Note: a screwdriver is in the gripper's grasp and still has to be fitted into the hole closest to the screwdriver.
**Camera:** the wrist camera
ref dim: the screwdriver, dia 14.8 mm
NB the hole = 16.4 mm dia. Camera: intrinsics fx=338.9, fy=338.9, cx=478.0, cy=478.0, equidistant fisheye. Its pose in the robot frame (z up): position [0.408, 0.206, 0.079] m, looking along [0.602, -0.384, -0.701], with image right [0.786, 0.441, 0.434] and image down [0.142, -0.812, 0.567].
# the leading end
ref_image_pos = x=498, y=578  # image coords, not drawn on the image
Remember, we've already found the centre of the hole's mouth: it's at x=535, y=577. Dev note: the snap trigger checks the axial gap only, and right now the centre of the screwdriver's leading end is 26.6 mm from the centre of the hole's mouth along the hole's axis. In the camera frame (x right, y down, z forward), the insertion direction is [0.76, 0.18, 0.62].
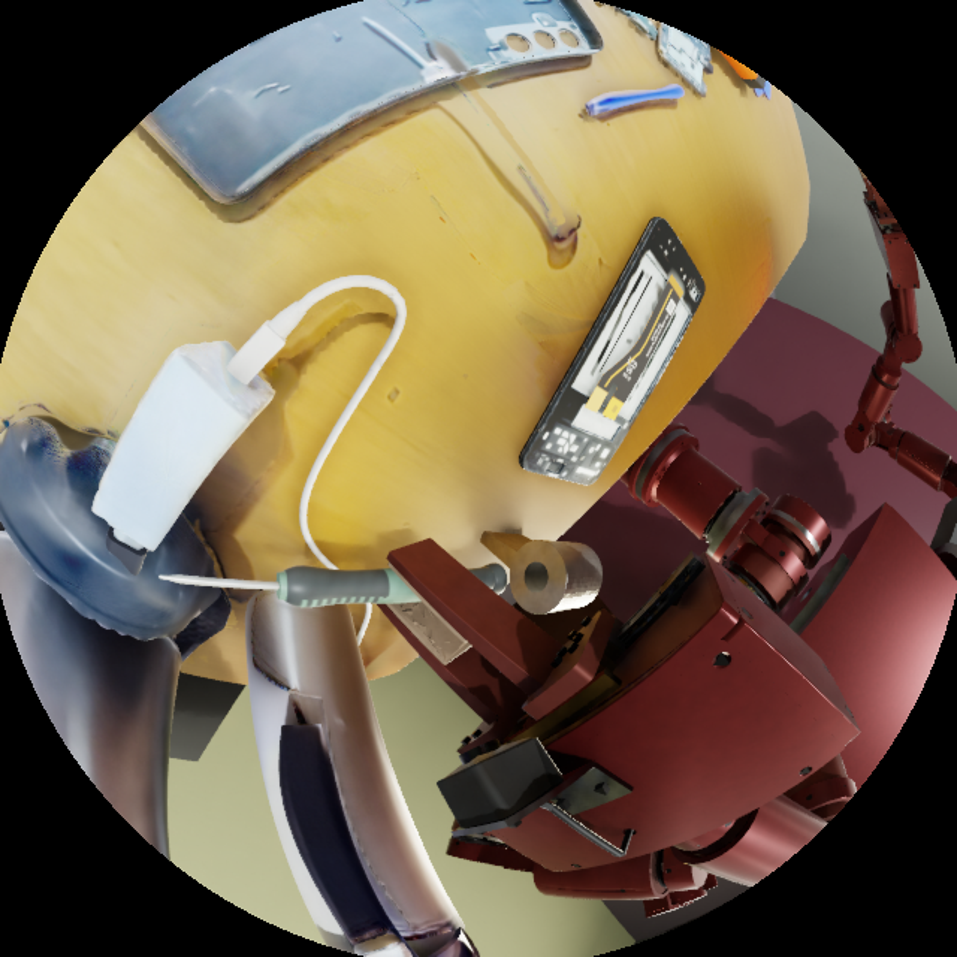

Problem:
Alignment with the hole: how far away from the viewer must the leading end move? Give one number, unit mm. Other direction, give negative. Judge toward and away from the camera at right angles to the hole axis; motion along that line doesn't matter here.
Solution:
0
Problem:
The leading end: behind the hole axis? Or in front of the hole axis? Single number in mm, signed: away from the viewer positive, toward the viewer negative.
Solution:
0
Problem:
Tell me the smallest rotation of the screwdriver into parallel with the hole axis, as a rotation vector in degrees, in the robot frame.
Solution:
[0, -5, 1]
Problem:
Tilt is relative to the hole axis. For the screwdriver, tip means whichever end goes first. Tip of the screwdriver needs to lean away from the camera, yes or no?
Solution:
No
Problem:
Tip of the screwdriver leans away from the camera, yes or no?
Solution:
Yes
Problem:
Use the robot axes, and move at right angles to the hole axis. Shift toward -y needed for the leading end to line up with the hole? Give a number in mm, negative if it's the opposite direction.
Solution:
0
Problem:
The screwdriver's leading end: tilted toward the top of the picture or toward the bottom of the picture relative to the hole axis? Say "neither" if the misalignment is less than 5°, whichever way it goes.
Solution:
neither
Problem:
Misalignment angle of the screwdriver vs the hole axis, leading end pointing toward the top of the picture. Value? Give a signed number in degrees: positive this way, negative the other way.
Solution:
3
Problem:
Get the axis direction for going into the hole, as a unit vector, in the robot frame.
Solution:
[1.00, -0.05, 0.00]
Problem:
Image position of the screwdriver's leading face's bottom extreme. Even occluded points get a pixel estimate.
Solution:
x=499, y=592
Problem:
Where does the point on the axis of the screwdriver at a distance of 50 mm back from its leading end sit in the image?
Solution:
x=405, y=584
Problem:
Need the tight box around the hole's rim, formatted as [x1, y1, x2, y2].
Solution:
[524, 561, 548, 592]
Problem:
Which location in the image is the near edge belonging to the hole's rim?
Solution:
x=548, y=576
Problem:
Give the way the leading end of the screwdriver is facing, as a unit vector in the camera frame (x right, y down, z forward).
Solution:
[0.72, 0.14, 0.68]
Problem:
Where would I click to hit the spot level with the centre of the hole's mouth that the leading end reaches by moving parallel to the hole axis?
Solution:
x=535, y=577
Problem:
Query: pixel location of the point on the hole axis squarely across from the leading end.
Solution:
x=498, y=578
